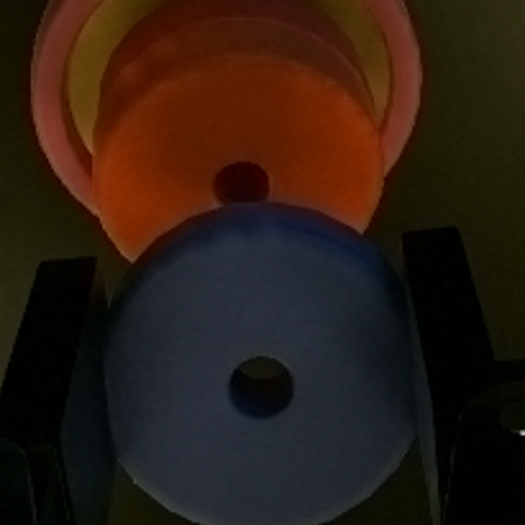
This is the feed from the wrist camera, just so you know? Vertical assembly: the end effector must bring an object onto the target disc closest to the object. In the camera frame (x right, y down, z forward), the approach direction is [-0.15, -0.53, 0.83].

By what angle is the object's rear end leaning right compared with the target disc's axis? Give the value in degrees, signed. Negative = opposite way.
-3.8
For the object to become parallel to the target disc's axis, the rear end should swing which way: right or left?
right
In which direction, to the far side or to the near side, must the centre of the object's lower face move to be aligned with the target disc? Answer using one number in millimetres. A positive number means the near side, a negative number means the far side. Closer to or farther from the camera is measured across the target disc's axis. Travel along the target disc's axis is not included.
8.8
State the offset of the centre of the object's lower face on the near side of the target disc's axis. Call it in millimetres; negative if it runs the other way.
-8.8
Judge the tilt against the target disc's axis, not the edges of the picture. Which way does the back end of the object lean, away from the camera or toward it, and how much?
Toward the camera, 19.4 degrees.
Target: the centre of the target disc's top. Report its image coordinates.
(242, 186)
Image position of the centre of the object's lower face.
(262, 349)
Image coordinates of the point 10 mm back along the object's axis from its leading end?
(261, 383)
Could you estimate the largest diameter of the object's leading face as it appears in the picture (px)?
317
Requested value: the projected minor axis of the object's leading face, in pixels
295
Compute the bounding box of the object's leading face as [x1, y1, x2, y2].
[102, 197, 419, 494]
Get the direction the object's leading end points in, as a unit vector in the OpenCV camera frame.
[-0.05, -0.23, 0.97]
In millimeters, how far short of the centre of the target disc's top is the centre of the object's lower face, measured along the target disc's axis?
21.0 mm
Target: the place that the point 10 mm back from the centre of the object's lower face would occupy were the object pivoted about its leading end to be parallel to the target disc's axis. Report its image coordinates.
(271, 408)
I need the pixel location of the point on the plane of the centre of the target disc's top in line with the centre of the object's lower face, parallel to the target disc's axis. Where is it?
(245, 242)
